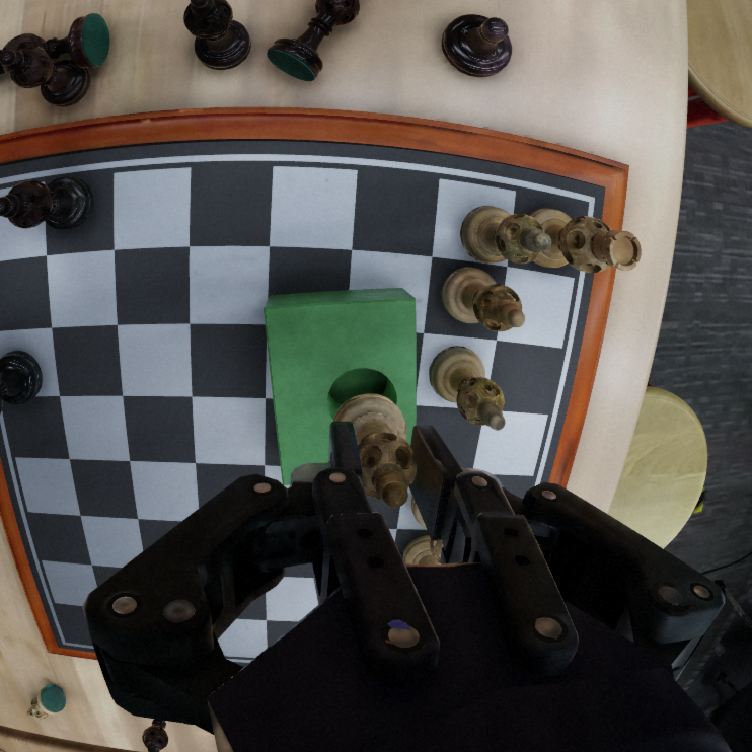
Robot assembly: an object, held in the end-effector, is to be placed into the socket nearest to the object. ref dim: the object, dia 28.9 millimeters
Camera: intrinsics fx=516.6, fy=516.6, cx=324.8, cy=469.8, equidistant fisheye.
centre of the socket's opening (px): (362, 401)
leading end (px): (367, 427)
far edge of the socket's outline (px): (370, 432)
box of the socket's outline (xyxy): [327, 368, 396, 433]
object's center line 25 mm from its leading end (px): (375, 448)
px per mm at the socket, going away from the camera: 2.1
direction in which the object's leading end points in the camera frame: [-0.03, -0.36, 0.93]
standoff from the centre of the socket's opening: 3.07 cm
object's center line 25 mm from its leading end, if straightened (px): (374, 455)
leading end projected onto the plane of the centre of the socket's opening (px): (361, 401)
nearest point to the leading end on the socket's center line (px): (369, 427)
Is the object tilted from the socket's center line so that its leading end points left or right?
left
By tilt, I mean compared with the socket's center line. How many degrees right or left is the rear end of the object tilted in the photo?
2° right.
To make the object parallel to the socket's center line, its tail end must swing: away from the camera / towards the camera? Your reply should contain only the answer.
away
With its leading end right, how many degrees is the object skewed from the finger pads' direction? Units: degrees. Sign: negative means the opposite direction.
1
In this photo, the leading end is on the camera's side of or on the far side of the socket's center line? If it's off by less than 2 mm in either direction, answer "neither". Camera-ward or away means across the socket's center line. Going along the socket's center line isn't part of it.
neither
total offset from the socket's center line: 0.05 cm
